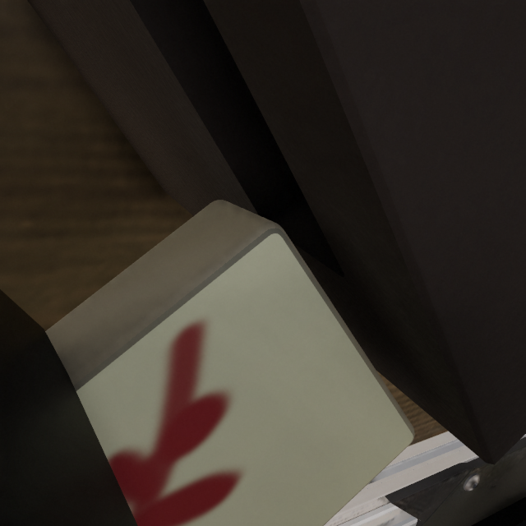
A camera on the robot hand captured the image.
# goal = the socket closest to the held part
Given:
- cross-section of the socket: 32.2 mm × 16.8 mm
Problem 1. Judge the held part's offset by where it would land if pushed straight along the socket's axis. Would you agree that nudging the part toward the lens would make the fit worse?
No

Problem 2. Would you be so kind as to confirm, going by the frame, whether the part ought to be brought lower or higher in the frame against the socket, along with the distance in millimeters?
Higher, 19.2 mm
